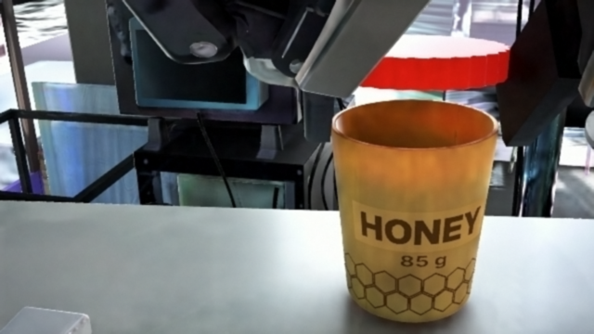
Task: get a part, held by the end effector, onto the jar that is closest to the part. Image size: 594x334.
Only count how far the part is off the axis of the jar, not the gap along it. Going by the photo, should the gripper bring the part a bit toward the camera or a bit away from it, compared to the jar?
A bit toward the camera, 3.6 mm.
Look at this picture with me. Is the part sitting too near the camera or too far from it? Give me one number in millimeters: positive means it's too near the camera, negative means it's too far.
-3.6 mm
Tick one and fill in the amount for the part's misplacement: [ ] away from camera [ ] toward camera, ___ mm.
Away from camera, 3.6 mm
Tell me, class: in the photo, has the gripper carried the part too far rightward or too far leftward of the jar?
It has carried it too far leftward.
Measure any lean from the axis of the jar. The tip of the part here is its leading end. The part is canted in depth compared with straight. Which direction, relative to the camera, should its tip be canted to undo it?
Away from the camera
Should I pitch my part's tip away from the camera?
Yes.
